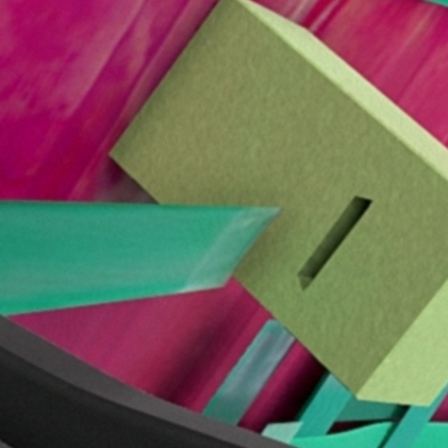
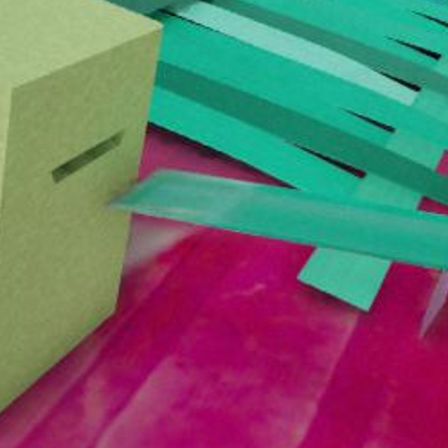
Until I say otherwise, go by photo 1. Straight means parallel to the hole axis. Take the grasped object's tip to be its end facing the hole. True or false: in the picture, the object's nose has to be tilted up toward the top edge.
False
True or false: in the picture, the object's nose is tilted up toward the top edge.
True
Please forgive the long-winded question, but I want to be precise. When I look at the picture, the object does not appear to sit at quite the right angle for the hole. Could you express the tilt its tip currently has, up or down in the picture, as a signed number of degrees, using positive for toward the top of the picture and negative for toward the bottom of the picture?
+5°
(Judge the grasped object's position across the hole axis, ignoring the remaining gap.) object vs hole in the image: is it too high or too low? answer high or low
low
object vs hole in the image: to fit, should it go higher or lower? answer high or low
high
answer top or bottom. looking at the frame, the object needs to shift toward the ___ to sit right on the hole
top
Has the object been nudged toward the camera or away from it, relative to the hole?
Away from it
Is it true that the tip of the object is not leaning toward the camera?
Yes
